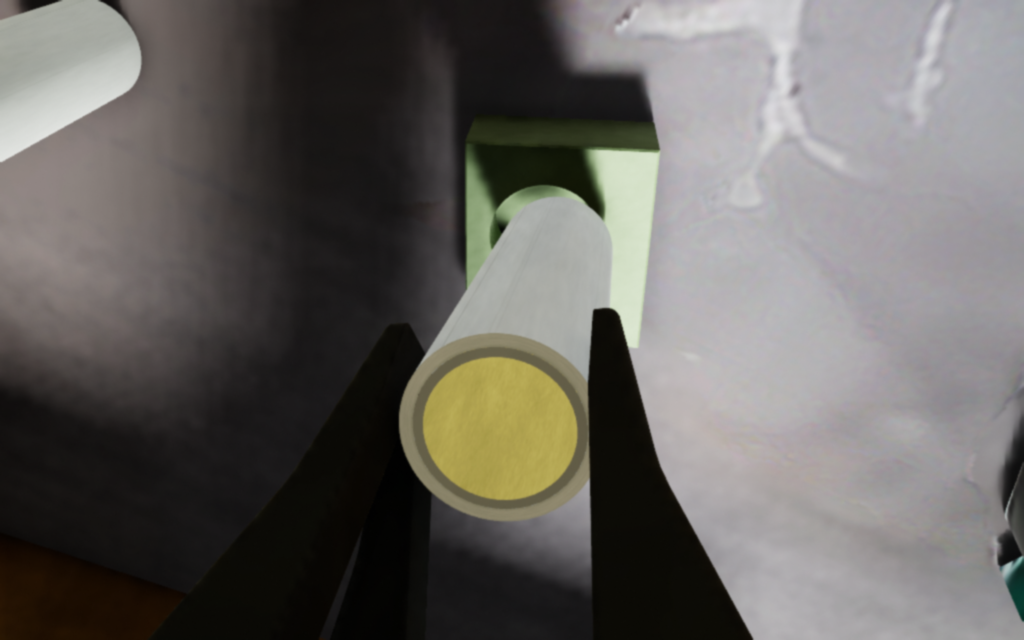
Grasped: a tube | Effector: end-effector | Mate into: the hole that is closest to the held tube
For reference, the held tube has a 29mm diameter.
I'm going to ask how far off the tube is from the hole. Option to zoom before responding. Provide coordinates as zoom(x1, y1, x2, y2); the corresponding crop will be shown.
zoom(350, 110, 850, 610)
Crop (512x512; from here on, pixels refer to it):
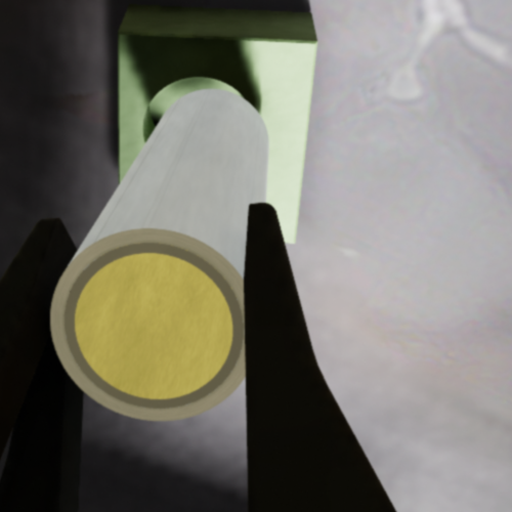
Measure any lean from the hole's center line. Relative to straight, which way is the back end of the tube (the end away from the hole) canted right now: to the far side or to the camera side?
Camera side
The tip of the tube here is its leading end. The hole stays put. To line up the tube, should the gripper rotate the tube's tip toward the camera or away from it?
Rotate the tip 11° toward the camera.
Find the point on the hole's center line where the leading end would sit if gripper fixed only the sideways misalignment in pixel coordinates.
(197, 148)
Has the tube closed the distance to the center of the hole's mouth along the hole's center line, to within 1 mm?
No
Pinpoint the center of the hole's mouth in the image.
(199, 130)
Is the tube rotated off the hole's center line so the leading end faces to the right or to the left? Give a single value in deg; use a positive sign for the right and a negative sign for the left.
3
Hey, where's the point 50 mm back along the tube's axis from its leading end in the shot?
(193, 202)
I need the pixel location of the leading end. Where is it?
(211, 145)
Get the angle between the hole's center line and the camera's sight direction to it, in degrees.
24 deg
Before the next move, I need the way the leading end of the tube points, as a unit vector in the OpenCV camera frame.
[0.12, -0.30, 0.95]
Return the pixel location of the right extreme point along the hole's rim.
(255, 136)
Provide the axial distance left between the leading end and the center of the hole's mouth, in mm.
10.9 mm
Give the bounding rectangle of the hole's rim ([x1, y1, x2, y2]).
[142, 76, 256, 181]
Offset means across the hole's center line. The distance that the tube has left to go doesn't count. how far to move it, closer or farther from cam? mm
farther, 1.1 mm
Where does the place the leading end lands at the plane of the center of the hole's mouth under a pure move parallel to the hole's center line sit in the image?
(213, 128)
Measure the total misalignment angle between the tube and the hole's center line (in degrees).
12 deg
